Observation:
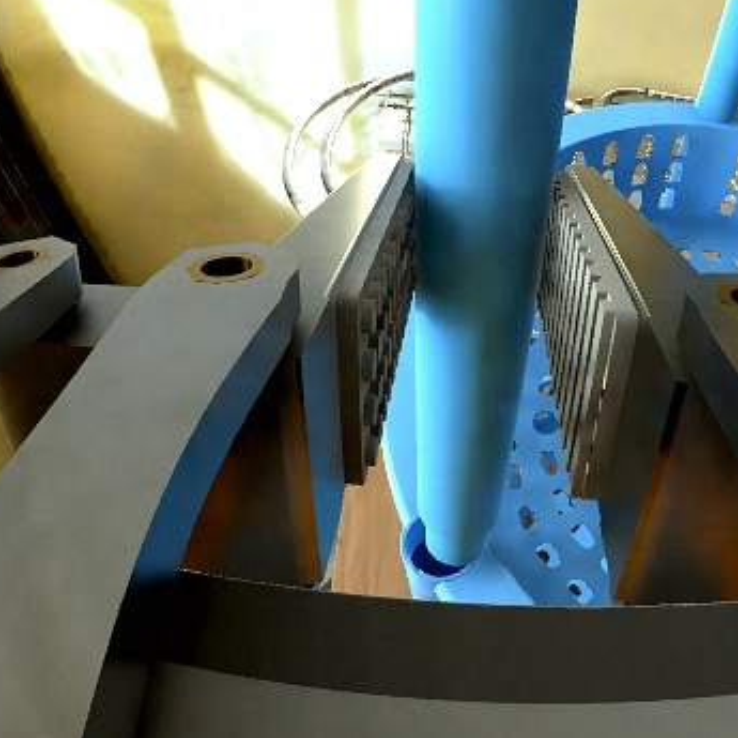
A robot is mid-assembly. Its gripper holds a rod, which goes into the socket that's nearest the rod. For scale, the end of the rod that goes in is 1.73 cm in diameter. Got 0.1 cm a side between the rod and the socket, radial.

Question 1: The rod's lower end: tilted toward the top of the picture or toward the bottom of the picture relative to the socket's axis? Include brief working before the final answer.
Lower end at [456, 539]
50 mm back along its center line: [465, 429]
If it were straight, that would be at [462, 476]
The difference has a component of 49.8 px toward the top of the picture
At about 4.33 px/mm, that's 49.8 / 4.33 = 11.5 mm
Its top leans asin(11.5 / 50) = 13° that way, so its lower end points toward the bottom of the picture
Answer: Down
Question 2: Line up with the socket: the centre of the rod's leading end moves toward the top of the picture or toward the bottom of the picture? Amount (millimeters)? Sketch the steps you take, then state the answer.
Lower end at [456, 539], socket at [440, 543]
Gap along the axis ≈ 4.4 mm
Pushed straight in, it lands at [456, 543]
Its miss has a component of 0.1 px toward the bottom of the picture
Scale that way ≈ 3.36 px/mm
Offset = 0.1 / 3.36 = 0.0 mm
Answer: 0.0 mm
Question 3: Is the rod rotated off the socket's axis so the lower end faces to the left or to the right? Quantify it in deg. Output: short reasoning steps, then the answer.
Lower end at [456, 539]
50 mm back along its center line: [465, 429]
If it were straight, that would be at [462, 476]
The difference has a component of 4.2 px to the right
At about 4.73 px/mm, that's 4.2 / 4.73 = 0.9 mm
Its top leans asin(0.9 / 50) = 1° that way, so its lower end points to the left
Answer: Left, 1°
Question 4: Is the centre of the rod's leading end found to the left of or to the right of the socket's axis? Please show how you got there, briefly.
Lower end at [456, 539], socket at [440, 543]
Gap along the axis ≈ 4.4 mm
Pushed straight in, it lands at [456, 543]
Its miss has a component of 16.1 px to the right
Scale that way ≈ 3.54 px/mm
Offset = 16.1 / 3.54 = 4.5 mm
Answer: Right
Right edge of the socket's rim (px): [474, 543]
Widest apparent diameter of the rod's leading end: 62 px
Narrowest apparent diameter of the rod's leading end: 53 px
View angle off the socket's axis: 15°
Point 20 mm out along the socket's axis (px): [440, 523]
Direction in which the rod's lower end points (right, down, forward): [-0.03, 0.74, 0.67]
